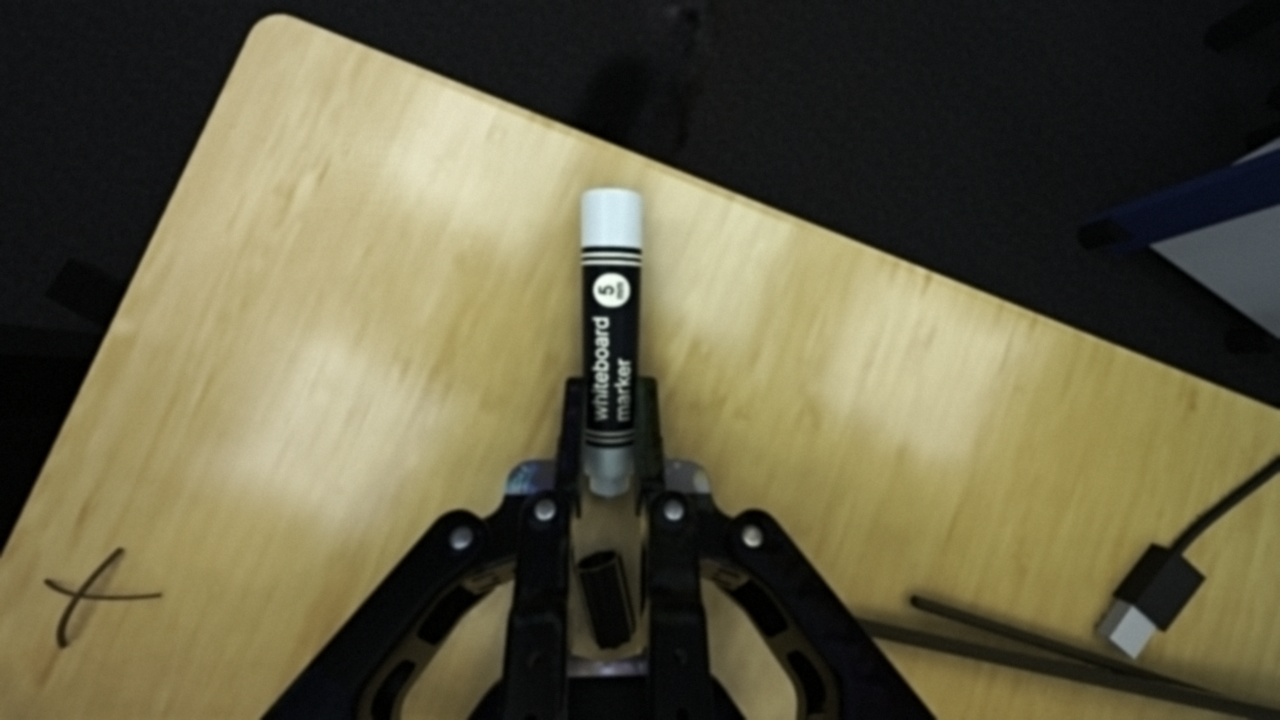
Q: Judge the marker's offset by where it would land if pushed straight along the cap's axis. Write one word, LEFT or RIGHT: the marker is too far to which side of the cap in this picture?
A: RIGHT
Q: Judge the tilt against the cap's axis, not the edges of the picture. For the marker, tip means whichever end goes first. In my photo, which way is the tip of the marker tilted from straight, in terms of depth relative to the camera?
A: Away from the camera
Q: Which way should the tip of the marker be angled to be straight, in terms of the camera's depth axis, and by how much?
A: Toward the camera, 13°
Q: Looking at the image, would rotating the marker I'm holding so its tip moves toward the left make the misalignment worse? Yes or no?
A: Yes
